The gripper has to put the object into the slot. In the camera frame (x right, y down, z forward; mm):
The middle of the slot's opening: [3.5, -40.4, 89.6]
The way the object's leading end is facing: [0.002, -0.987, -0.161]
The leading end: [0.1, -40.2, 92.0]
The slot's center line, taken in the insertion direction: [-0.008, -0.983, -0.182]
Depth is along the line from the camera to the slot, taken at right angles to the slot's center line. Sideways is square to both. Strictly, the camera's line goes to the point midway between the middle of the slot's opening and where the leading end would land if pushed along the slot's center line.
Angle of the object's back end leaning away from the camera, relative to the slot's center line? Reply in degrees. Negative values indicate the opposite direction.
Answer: -1.3

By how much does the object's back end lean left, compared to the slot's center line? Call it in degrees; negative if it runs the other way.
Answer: 0.6

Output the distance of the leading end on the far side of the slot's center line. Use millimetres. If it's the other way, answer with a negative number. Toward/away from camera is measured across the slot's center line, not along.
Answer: 2

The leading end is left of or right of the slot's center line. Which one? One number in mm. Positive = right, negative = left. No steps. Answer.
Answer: -4
